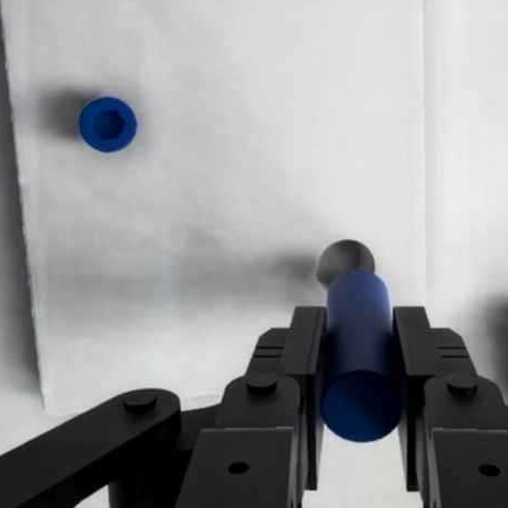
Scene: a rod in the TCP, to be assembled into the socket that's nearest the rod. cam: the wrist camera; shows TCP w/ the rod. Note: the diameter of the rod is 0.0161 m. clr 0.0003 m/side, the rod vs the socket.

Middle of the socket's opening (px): (345, 269)
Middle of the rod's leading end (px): (357, 297)
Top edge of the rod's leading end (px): (358, 269)
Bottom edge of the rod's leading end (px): (357, 325)
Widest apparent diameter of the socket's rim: 61 px
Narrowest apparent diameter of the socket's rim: 56 px
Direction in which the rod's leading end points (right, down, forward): [0.03, -0.28, 0.96]
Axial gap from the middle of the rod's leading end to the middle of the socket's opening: 12.1 mm
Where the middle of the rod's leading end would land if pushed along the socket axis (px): (345, 284)
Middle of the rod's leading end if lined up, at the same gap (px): (358, 281)
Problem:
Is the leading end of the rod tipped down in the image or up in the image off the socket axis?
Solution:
Up
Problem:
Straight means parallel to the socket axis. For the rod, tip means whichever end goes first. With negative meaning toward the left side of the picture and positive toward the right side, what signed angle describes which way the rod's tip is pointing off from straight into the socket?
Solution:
+15°
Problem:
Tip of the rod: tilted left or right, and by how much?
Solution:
Right by 15°
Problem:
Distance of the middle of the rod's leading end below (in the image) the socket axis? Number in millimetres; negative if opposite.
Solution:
4.3
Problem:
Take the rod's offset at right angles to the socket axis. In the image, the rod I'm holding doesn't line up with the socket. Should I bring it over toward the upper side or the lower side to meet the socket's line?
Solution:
upper
